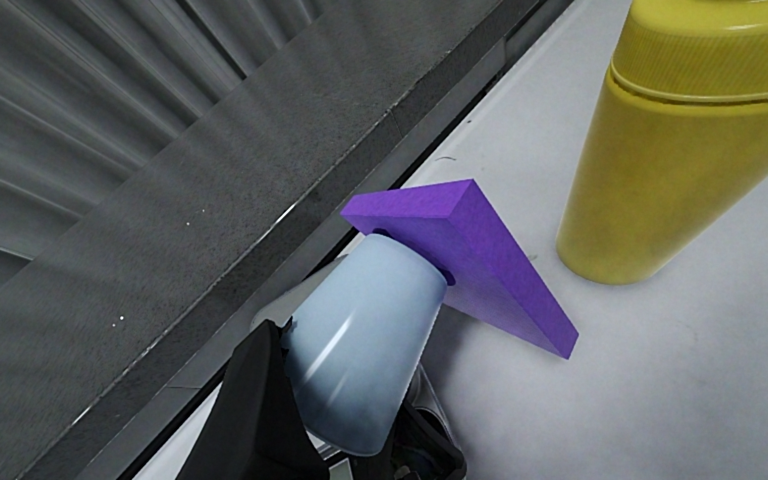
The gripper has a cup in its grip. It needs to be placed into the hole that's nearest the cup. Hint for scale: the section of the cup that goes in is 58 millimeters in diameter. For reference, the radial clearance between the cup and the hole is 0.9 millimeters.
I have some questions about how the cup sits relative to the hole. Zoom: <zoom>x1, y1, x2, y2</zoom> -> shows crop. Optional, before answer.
<zoom>200, 180, 500, 480</zoom>
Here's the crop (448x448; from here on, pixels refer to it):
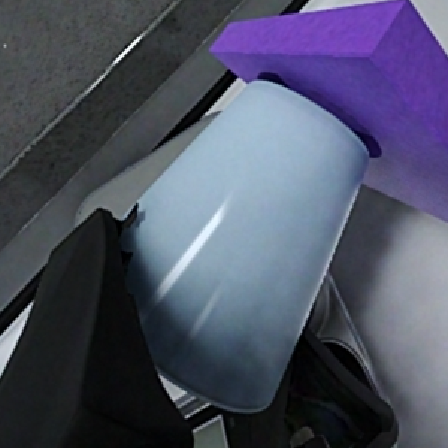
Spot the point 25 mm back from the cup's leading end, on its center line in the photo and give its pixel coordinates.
(273,174)
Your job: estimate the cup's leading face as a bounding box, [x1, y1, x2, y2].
[252, 77, 371, 160]
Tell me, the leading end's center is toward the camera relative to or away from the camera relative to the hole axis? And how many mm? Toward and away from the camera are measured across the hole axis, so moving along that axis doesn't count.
Unclear from this view: somewhere between 12.0 mm toward and 1.0 mm toward. I'd look again from closer, or from another side.
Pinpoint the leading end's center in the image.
(308,120)
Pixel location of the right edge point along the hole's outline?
(377,157)
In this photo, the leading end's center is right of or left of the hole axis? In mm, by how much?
1.6 mm left
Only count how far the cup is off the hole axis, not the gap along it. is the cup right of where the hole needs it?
no
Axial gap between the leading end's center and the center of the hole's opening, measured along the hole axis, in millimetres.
4.7 mm
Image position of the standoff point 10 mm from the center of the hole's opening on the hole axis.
(303,136)
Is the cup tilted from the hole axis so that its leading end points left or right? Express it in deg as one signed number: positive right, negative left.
0
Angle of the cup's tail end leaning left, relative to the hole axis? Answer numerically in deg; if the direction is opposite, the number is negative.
0
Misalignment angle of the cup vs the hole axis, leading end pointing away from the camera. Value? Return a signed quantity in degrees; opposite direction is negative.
1
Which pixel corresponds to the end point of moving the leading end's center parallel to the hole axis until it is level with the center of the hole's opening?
(315,111)
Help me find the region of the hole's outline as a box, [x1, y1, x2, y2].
[257, 72, 381, 158]
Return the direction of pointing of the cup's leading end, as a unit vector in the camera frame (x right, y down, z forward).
[0.56, -0.79, 0.25]
